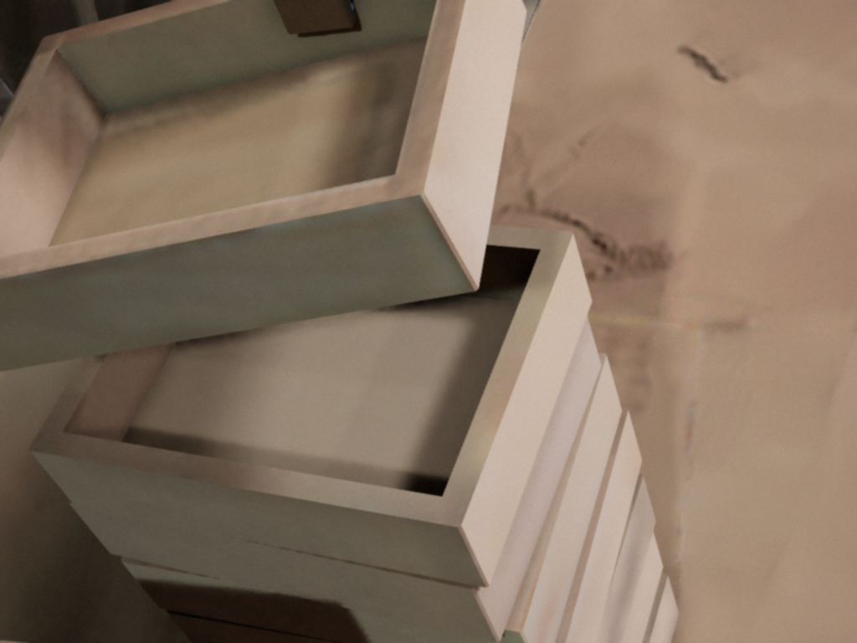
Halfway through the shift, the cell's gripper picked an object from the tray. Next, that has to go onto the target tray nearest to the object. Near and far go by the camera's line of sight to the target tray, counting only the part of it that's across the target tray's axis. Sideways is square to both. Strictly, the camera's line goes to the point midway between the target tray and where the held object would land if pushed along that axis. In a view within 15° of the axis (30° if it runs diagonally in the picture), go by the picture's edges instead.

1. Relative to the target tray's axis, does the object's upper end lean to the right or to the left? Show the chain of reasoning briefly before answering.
Lower end at x=261, y=190
30 mm back along its center line: x=217, y=126
If it were straight, that would be at x=228, y=125
The difference has a component of 10.3 px to the left
At about 3.12 px/mm, that's 10.3 / 3.12 = 3.3 mm
Its upper end leans asin(3.3 / 30) = 6° that way, so its lower end points to the right
=> left
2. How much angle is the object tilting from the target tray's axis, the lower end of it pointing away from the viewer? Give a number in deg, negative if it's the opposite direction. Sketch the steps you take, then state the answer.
Lower end at x=261, y=190
30 mm back along its center line: x=217, y=126
If it were straight, that would be at x=228, y=125
The difference has a component of 5.2 px away from the viewer
At about 1.88 px/mm, that's 5.2 / 1.88 = 2.8 mm
Its upper end leans asin(2.8 / 30) = 5° that way, so its lower end points toward the viewer
=> -5
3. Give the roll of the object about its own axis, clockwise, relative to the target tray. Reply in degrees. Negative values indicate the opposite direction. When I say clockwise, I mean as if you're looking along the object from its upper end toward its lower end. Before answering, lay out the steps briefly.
Across its lower end, its midline runs from x=49, y=235 to x=505, y=138
Matched to the target tray, that would run from x=69, y=199 to x=492, y=180
So it's rolled about 12° anticlockwise
=> -12
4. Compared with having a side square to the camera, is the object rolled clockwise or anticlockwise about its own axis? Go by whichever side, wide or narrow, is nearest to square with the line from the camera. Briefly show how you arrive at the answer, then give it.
Across its lower end, its midline runs from x=49, y=235 to x=505, y=138
Square to the camera, that would run from x=40, y=338 to x=478, y=45
So it's rolled about 35° clockwise
=> clockwise
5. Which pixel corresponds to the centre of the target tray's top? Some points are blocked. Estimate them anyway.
x=300, y=341
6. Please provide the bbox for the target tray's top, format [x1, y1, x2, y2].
[26, 198, 575, 528]
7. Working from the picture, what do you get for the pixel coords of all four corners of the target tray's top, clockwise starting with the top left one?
x=177, y=198, x=575, y=230, x=461, y=528, x=26, y=450
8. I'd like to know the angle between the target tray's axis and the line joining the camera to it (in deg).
45°
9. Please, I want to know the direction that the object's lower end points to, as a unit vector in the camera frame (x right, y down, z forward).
[0.39, 0.63, 0.67]
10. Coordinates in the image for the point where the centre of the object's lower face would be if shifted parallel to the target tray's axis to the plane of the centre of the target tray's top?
x=329, y=327
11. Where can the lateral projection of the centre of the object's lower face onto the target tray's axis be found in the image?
x=228, y=205
